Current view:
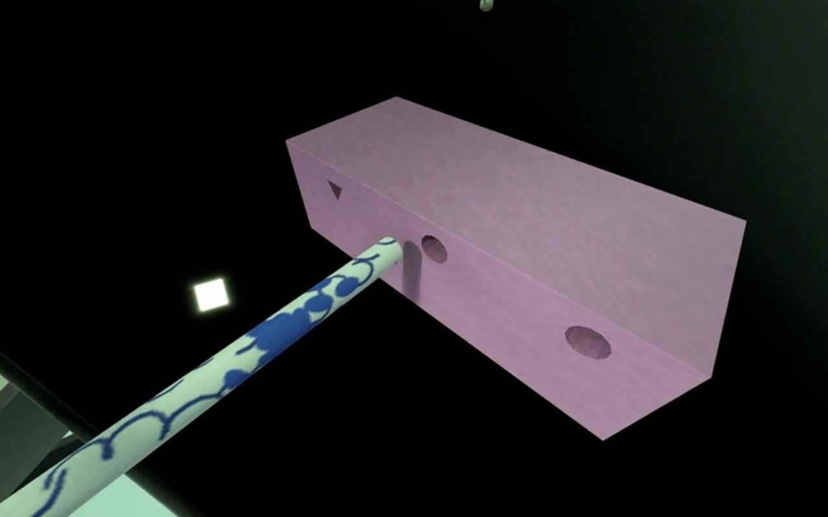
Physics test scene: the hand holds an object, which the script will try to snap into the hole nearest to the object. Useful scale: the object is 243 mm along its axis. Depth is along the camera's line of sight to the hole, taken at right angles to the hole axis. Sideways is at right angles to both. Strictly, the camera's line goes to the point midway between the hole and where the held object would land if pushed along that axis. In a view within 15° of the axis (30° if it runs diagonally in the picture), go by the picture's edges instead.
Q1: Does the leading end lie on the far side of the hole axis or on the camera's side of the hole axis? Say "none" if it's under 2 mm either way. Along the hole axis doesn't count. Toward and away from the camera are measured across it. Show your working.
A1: Leading end at (395, 247), hole at (434, 249)
Gap along the axis ≈ 6.8 mm
Pushed straight in, it lands at (412, 234)
Its miss has a component of 7.1 px away from the camera
Scale that way ≈ 2.14 px/mm
Offset = 7.1 / 2.14 = 3.3 mm
Answer: far side
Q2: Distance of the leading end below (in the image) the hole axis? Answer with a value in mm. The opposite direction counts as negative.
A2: -6.8
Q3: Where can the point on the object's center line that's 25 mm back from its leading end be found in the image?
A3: (314, 306)
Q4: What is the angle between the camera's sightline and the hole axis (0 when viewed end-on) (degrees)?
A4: 55
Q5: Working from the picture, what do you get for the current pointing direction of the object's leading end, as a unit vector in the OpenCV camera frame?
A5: [0.68, -0.53, 0.51]
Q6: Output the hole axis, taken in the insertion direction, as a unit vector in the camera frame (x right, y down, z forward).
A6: [0.66, -0.54, 0.52]
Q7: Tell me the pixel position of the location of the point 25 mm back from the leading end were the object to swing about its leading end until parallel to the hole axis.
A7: (316, 307)
